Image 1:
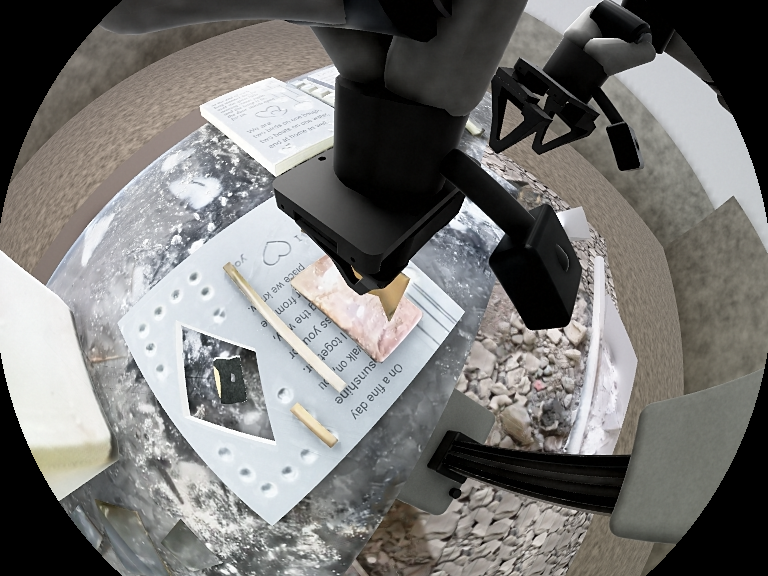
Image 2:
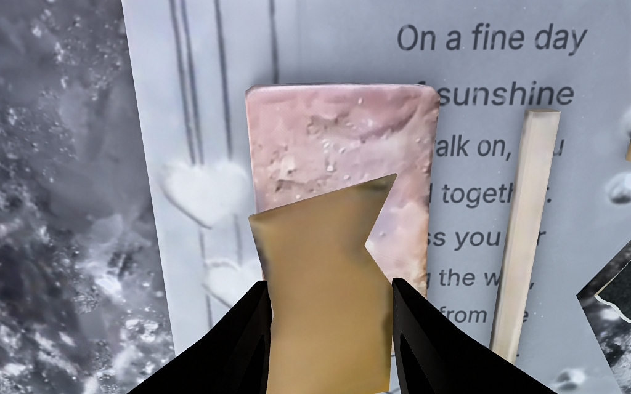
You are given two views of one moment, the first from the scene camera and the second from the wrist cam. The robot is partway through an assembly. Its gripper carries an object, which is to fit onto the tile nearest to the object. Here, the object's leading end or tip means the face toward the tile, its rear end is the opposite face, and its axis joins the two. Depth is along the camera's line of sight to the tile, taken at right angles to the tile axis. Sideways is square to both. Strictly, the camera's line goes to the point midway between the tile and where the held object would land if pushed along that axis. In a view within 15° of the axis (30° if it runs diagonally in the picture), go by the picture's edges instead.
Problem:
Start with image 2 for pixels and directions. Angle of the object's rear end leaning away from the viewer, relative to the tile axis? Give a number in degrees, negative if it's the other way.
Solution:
-9

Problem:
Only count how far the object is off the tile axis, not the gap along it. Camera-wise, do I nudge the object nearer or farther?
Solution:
farther

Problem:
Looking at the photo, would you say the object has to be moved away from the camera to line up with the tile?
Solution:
Yes

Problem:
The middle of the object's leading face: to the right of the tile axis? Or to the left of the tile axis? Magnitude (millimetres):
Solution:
10.4 mm left

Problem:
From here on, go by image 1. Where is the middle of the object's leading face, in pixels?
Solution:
(375, 272)

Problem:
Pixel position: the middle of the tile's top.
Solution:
(358, 298)

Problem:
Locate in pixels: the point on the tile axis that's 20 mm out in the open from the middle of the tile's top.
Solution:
(361, 289)

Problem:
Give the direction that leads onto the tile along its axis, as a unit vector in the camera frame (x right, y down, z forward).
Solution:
[-0.25, 0.40, 0.88]

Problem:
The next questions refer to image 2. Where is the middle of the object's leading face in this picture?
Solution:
(318, 295)

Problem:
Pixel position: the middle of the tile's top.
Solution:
(346, 236)

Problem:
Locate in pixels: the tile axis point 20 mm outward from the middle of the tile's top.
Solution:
(349, 262)

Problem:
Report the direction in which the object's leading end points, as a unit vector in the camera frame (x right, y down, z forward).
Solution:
[0.02, -0.19, 0.98]

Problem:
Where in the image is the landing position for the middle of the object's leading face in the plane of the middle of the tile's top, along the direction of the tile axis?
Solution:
(318, 236)

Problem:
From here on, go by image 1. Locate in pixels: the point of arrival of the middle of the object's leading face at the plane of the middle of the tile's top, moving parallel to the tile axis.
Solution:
(365, 291)
